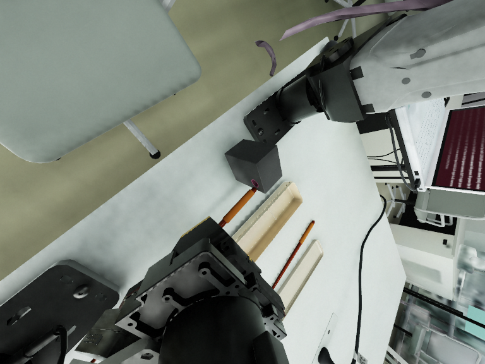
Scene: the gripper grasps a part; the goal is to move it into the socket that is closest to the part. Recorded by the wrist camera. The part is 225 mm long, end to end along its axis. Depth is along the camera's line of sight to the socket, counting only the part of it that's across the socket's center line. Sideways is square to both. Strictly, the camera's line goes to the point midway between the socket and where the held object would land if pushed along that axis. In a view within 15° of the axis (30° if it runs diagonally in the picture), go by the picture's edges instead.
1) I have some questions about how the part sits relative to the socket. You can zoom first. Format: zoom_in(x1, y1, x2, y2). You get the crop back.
zoom_in(190, 140, 290, 240)
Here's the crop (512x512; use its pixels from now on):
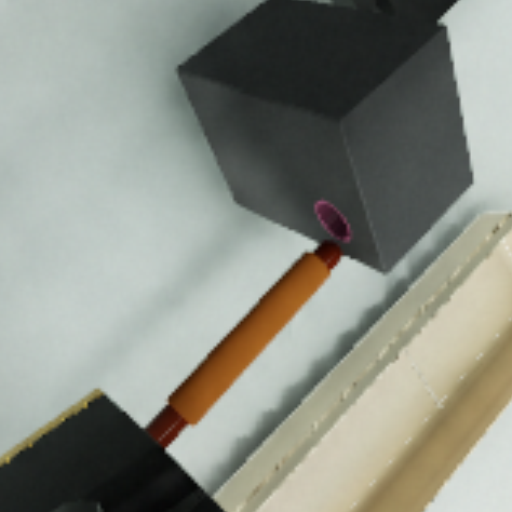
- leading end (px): (335, 246)
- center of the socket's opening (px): (333, 221)
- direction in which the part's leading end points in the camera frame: [0.66, -0.65, 0.38]
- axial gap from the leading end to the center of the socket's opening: 1.1 mm
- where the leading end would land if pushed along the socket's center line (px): (338, 243)

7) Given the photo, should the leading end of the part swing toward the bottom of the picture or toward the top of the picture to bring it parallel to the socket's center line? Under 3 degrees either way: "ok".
ok

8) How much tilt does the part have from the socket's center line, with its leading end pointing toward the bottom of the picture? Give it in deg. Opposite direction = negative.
-2

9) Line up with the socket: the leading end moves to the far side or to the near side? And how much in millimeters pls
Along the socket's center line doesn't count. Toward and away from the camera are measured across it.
7.4 mm to the near side

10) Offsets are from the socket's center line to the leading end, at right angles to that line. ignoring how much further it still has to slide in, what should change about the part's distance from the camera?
make it closer
